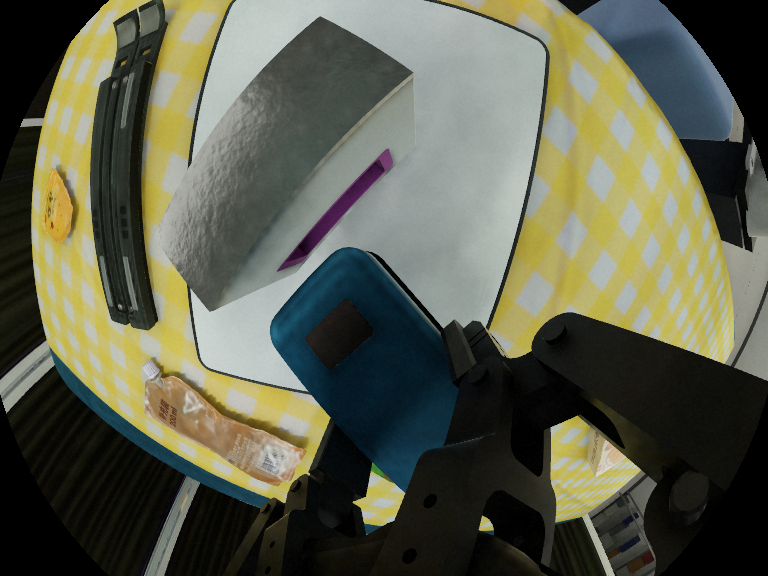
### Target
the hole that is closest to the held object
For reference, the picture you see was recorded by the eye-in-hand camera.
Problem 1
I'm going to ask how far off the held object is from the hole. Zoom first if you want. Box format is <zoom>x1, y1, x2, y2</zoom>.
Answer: <zoom>110, 70, 520, 480</zoom>
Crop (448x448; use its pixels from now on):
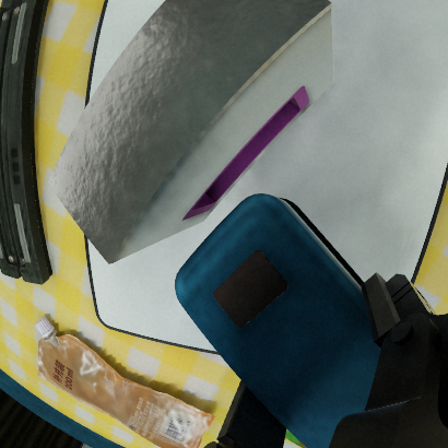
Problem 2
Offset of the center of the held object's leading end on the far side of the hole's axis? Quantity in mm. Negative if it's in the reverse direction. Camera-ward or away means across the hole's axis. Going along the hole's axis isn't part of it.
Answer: -2
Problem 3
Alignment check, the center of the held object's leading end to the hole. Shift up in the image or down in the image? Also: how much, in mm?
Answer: Up, 28 mm
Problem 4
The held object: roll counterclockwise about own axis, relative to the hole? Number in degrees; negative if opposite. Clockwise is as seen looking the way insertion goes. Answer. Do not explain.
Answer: 0
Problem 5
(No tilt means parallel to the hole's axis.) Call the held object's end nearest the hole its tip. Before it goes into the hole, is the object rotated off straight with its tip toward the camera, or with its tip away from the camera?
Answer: It's rotated with its tip away from the camera.
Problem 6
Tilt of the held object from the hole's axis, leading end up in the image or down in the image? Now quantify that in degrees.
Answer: Up, 5 degrees
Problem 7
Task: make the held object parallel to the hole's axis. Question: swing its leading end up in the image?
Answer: No
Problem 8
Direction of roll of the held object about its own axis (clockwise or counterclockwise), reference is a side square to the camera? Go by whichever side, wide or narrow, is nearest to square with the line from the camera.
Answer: Counterclockwise
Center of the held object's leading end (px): (221, 234)
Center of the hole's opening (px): (247, 155)
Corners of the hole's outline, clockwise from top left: (293, 96), (301, 109), (214, 203), (191, 210)
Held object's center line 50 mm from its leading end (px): (308, 339)
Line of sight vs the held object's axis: 72 degrees
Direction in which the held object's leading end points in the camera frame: [-0.65, -0.75, 0.14]
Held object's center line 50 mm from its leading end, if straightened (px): (315, 324)
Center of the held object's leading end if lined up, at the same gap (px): (274, 182)
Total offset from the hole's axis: 28 mm
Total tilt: 13 degrees
